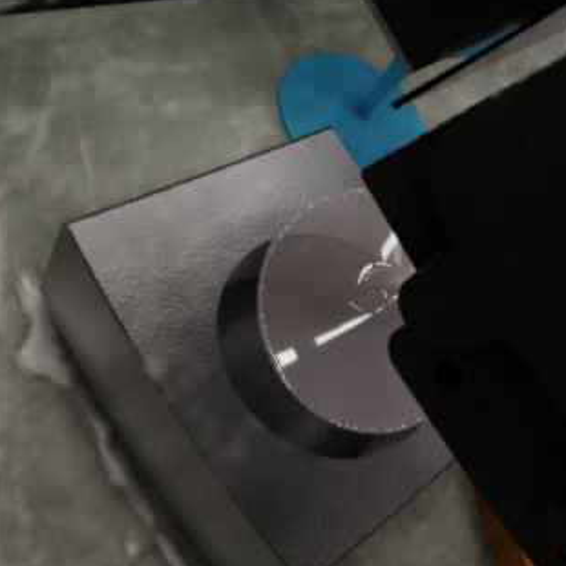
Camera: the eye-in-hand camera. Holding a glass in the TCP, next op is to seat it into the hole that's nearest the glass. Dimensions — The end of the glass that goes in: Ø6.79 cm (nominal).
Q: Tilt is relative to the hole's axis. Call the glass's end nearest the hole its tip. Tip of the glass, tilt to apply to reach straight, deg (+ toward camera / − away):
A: 7.0°
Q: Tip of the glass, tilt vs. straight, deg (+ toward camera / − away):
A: -7.0°
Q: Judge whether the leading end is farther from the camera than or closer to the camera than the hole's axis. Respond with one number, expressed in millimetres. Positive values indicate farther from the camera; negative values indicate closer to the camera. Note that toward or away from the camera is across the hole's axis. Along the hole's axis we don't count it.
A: 4.9
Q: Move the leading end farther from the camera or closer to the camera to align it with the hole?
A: Closer
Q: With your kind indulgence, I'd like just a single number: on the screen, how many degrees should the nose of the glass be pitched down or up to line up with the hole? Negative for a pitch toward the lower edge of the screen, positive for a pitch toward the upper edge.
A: -12.8°
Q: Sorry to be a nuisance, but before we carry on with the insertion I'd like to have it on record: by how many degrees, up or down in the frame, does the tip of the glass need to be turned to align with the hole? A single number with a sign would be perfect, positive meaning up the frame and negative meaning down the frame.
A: -12.8°
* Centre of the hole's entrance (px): [334, 341]
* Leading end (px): [372, 309]
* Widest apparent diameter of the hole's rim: 244 px
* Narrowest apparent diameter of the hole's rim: 200 px
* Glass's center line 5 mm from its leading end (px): [382, 307]
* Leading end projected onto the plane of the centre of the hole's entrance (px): [343, 331]
